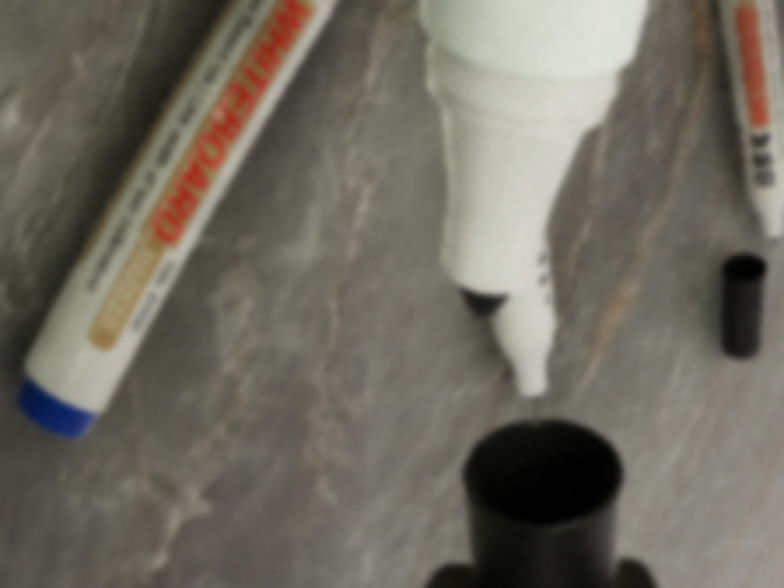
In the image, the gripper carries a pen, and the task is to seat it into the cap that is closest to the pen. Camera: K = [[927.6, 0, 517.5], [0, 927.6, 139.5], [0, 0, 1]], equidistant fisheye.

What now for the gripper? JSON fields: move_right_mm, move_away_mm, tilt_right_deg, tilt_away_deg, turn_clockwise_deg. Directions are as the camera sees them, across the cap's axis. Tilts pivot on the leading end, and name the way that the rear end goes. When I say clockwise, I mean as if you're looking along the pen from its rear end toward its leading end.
{"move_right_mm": 4.6, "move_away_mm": 0.6, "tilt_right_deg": -10, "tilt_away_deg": 7, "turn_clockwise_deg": 0}

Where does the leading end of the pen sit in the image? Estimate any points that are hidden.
(480, 315)

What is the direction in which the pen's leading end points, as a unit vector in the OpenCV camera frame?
[-0.15, 0.85, 0.50]

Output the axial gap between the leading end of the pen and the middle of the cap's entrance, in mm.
17 mm

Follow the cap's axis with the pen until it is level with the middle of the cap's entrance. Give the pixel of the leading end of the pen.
(490, 476)
